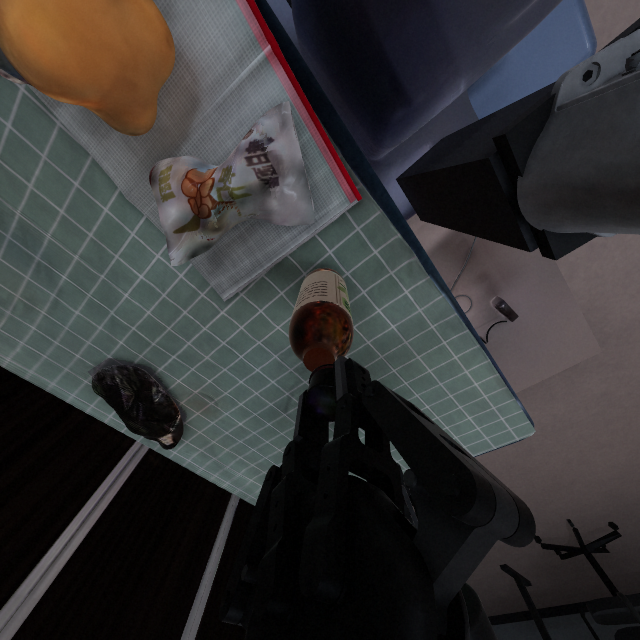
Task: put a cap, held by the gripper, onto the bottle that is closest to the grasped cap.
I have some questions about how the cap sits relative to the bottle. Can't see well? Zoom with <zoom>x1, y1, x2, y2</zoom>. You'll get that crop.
<zoom>270, 330, 390, 450</zoom>
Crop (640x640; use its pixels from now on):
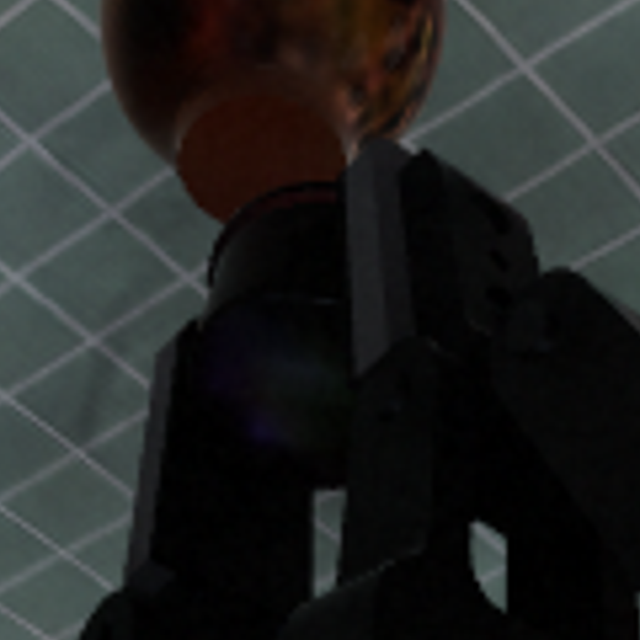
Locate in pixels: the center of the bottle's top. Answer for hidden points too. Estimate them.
(262, 165)
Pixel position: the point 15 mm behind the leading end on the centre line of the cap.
(316, 364)
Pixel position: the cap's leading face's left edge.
(209, 271)
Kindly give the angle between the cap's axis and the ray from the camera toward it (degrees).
38°
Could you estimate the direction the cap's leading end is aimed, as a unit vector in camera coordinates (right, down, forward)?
[0.18, -0.38, 0.91]
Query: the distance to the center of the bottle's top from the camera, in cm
19.6 cm
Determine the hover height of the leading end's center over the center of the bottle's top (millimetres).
28.7 mm
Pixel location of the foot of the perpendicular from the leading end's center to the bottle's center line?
(253, 299)
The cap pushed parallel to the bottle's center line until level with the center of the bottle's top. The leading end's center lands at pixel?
(331, 154)
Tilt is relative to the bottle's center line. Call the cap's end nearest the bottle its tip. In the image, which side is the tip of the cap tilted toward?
Right
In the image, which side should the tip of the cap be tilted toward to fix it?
Left
